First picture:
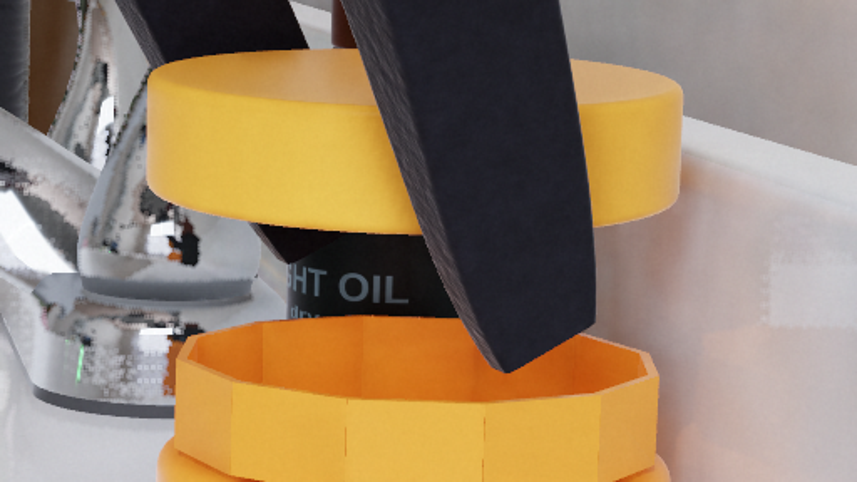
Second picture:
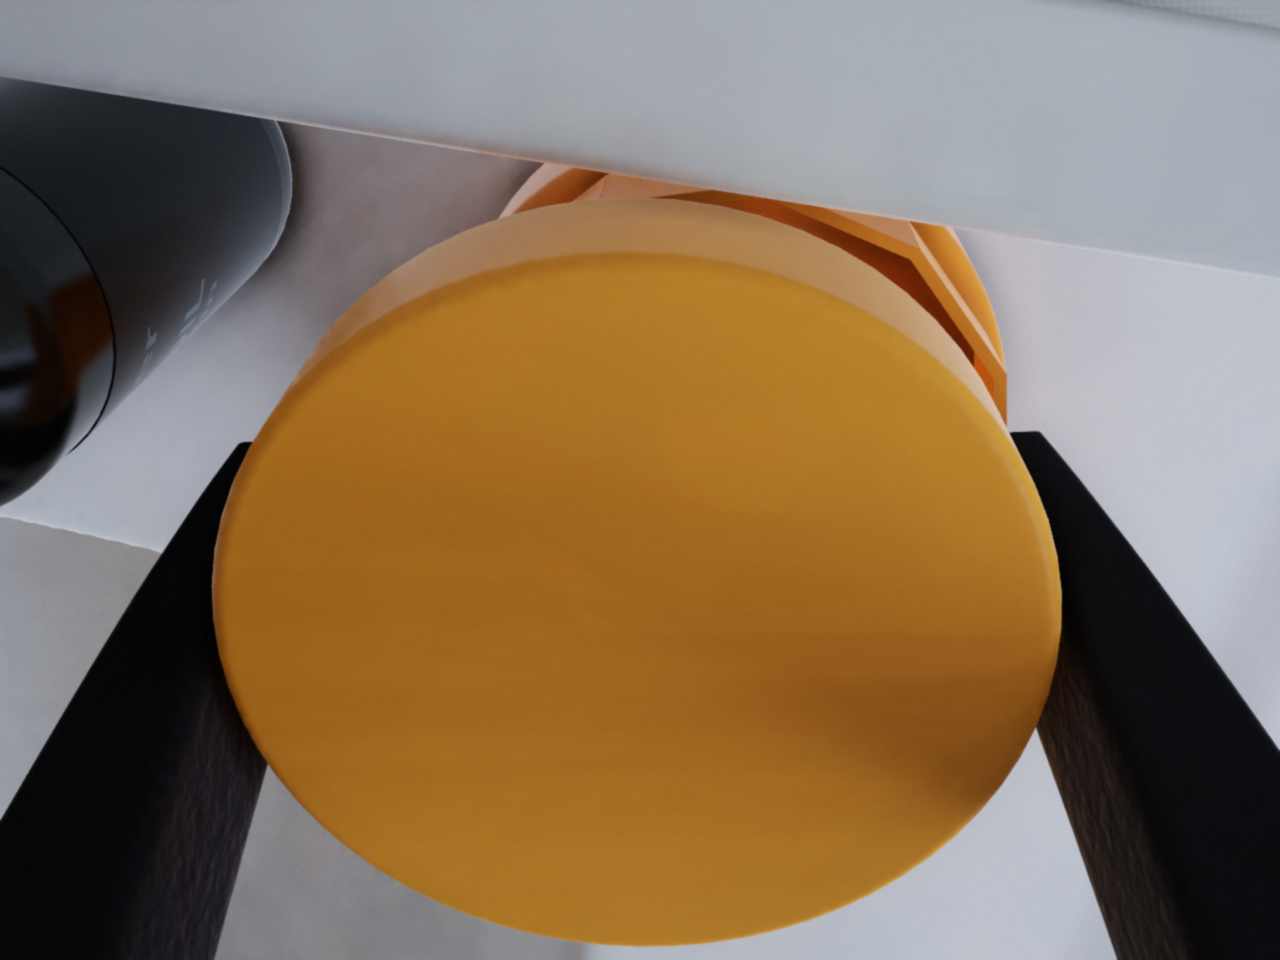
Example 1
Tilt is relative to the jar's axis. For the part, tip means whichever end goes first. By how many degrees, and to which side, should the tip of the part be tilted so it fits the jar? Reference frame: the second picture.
2° to the right
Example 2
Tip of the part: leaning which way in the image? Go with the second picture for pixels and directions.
Left
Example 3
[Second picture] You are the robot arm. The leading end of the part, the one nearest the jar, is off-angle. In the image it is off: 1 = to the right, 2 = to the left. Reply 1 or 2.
2
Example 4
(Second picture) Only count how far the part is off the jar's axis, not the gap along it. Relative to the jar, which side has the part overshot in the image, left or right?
Left
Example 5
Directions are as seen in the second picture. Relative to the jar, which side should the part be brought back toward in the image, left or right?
Right
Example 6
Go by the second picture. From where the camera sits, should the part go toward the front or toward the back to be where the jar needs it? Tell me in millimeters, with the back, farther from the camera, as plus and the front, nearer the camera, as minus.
+1.0 mm
